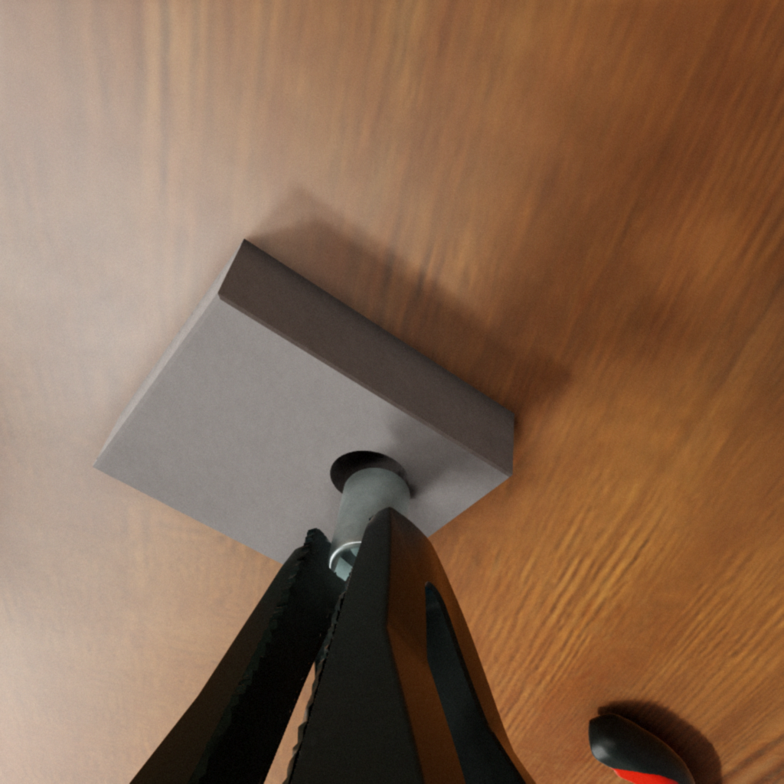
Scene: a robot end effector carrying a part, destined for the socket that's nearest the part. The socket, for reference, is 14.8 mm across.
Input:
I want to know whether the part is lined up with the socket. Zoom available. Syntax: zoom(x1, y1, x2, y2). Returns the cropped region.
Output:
zoom(310, 400, 470, 560)
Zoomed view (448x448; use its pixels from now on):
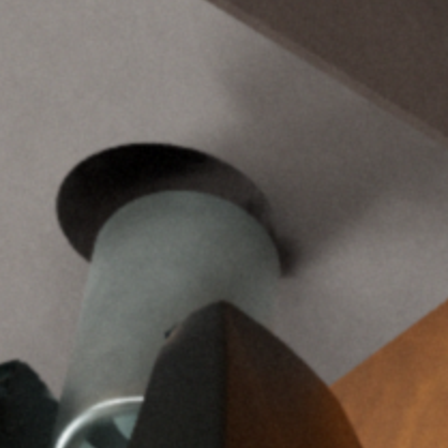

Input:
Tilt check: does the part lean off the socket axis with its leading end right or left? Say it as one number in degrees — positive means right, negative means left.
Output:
-1

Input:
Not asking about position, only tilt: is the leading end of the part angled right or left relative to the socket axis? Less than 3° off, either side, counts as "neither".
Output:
neither

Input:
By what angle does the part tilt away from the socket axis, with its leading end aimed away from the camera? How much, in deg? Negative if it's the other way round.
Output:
11

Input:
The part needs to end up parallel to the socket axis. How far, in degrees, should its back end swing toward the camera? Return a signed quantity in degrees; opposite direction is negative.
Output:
-11

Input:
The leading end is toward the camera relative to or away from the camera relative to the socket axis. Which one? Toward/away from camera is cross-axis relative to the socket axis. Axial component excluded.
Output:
Away
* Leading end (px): (187, 261)
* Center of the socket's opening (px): (165, 220)
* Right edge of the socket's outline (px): (275, 241)
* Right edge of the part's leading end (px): (279, 278)
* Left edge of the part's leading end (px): (95, 244)
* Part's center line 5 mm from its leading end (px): (179, 309)
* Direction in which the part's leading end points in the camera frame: [0.09, -0.51, 0.85]
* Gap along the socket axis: 1.8 mm
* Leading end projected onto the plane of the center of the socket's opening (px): (190, 241)
